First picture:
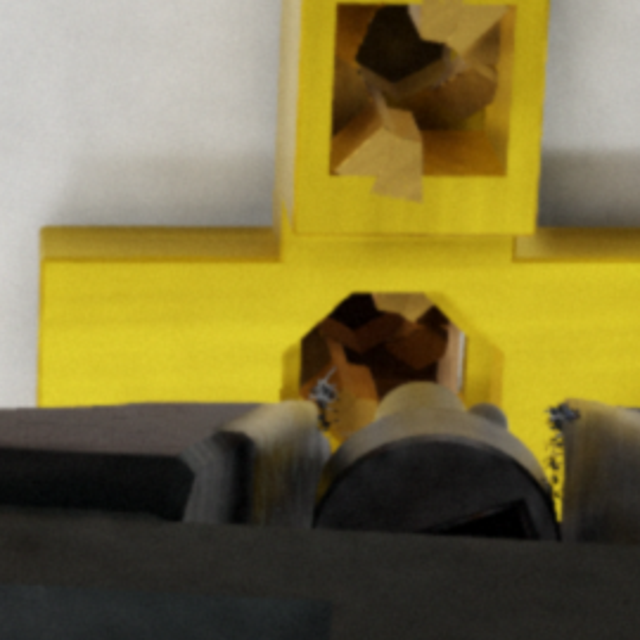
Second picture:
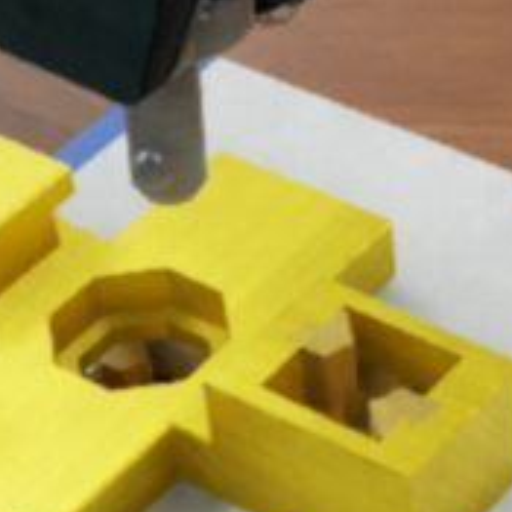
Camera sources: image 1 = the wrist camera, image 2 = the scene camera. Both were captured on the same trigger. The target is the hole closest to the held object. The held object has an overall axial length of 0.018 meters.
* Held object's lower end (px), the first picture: (420, 415)
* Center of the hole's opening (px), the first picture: (391, 396)
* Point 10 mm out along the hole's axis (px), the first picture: (411, 459)
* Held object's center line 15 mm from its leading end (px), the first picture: (431, 527)
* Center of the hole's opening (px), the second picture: (139, 327)
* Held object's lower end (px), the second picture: (170, 193)
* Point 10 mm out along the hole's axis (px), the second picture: (122, 232)
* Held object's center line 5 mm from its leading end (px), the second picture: (165, 135)
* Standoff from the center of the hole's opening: 15.7 mm
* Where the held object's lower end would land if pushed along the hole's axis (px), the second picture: (194, 348)
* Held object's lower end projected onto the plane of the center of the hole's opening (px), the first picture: (388, 318)
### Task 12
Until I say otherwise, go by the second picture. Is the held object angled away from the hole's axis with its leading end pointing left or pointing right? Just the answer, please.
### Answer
Left
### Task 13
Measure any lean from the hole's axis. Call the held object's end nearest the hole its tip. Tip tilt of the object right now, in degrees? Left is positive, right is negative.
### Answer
+3°
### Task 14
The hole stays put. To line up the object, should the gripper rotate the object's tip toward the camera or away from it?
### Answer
Rotate the tip 4° away from the camera.
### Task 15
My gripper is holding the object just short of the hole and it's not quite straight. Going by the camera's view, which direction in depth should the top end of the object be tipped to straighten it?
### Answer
Toward the camera
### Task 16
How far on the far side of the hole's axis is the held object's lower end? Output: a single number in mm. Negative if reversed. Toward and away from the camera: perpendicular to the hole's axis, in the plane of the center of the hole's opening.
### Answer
-3.7
